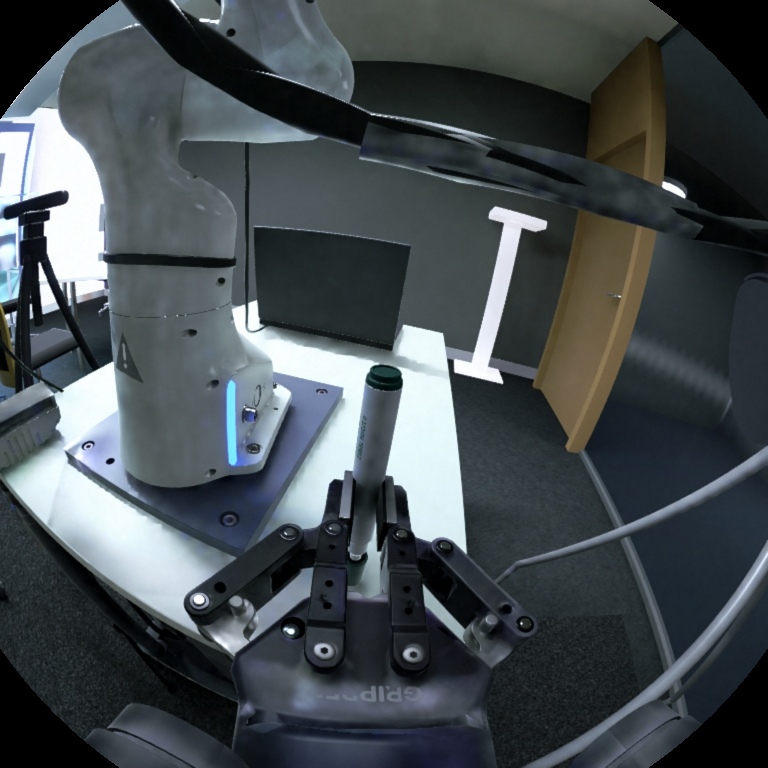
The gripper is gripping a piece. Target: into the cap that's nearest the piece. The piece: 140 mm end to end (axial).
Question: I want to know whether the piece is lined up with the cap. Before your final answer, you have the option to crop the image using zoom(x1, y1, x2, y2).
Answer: zoom(310, 500, 410, 600)
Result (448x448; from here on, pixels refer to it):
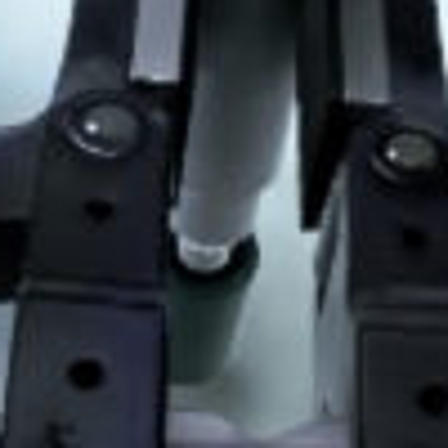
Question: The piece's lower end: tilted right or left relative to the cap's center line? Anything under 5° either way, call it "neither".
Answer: neither
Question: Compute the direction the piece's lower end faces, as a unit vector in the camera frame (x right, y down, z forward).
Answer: [-0.15, 0.90, 0.42]
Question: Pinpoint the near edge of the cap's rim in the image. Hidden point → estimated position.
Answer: (198,283)
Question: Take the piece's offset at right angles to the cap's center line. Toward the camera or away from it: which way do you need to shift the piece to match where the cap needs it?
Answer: Away
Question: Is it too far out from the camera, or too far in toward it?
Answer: Too far in toward the camera, 6.1 mm.
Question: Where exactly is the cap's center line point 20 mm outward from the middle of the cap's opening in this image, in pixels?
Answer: (218,175)
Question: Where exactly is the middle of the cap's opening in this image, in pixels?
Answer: (204,248)
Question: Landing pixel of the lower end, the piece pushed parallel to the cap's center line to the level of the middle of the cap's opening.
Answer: (199,278)
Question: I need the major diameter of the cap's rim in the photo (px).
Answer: 89 px
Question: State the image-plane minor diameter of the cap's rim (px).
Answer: 70 px
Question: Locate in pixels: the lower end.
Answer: (201,267)
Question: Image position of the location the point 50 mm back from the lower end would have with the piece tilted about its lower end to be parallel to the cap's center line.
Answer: (240,60)
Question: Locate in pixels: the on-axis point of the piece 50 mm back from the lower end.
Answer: (235,59)
